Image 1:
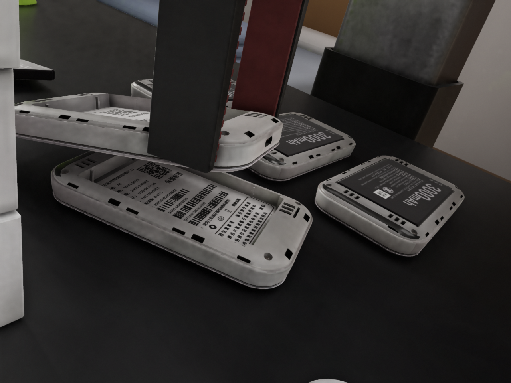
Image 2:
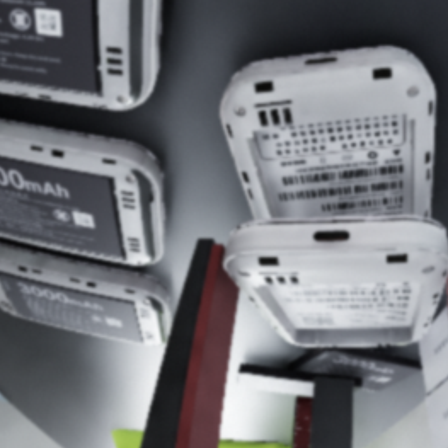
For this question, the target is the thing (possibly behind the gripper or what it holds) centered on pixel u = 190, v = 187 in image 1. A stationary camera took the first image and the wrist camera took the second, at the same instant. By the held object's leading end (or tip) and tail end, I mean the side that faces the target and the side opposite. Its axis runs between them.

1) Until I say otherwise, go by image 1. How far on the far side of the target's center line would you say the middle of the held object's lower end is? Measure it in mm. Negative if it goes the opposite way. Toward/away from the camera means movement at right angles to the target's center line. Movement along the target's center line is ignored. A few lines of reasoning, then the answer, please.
Image 1: leading end at (150, 141), target at (190, 187)
Image 2: leading end at (346, 281), target at (341, 210)
Let g be the gap along the axis, d the offset away from image 1's camera, and s the offset to the right in image 1
s ≈ -20.5 mm
In image 1 it looks 16.7 mm out along the axis: 0.87 g + 0.49 d + 0.03 s = 16.7
In image 2 it looks -0.1 mm across the axis (right is positive): -0.88 d - 0.48 s = -0.1
Solving: g = 13.5 mm, d = 11.3 mm
Final answer: 11.3
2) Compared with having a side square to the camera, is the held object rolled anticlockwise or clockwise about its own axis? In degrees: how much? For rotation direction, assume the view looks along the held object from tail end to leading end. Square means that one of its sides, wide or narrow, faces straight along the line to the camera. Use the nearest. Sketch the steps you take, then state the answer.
Across its leading end, its midline runs from (54, 126) to (263, 159)
Square to the camera, that would run from (17, 140) to (265, 142)
So it's rolled about 33° clockwise
Final answer: Clockwise, 33°
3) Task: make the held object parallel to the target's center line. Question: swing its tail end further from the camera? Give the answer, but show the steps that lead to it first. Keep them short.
If it were straight, the held object would be seen about 66° from end-on
It's seen about 76° from end-on
Its tail end leans 76 - 66 = 10° further from the camera, so its leading end points nearer to the camera
Final answer: No
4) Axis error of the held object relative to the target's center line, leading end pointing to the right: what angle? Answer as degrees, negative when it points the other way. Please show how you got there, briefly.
Leading end at (150, 141)
10 mm back along its center line: (149, 118)
If it were straight, that would be at (153, 120)
The difference has a component of 3.8 px to the left
At about 2.4 px/mm, that's 3.8 / 2.4 = 1.6 mm
Its tail end leans asin(1.6 / 10) = 9° that way, so its leading end points to the right
Final answer: 9
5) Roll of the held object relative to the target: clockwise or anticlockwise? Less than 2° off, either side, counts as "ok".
ok
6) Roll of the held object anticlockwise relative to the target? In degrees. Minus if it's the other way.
-1
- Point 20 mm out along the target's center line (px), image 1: (198, 147)
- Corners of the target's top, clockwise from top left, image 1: (45, 167), (128, 132), (313, 204), (281, 269)
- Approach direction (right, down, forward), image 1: [-0.24, 0.85, 0.47]
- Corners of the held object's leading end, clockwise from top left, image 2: (223, 214), (446, 207), (419, 316), (291, 319)
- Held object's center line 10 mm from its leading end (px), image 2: (346, 307)
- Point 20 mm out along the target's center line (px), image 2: (345, 258)
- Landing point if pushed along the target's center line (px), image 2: (344, 250)
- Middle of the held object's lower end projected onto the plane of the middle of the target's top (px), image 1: (146, 168)
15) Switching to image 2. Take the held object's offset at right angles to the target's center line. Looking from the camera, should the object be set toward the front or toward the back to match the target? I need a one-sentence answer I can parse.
It should be set toward the front.
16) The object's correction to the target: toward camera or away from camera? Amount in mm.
Toward camera, 23.4 mm.
